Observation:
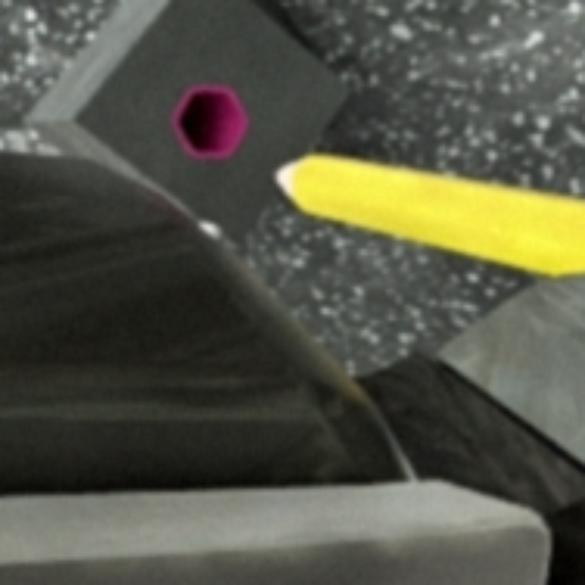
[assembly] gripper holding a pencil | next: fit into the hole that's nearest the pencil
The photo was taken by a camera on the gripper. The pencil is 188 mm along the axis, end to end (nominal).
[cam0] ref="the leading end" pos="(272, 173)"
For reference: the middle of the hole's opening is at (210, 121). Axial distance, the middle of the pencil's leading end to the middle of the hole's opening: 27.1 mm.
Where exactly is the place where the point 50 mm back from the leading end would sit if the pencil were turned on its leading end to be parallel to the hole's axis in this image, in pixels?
(484, 182)
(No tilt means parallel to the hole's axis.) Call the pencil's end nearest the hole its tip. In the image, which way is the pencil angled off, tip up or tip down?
Tip up
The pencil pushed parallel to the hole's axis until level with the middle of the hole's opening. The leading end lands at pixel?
(197, 170)
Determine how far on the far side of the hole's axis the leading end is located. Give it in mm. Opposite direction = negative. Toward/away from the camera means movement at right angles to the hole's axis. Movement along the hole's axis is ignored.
-1.9
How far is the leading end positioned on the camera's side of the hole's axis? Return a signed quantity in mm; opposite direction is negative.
1.9
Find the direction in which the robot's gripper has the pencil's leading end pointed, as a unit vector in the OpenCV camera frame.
[-0.58, -0.06, 0.81]
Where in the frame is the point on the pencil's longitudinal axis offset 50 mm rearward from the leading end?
(500, 223)
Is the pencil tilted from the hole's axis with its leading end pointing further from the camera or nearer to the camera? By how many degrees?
Nearer, 2°
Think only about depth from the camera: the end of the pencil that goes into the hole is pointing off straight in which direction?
Toward the camera
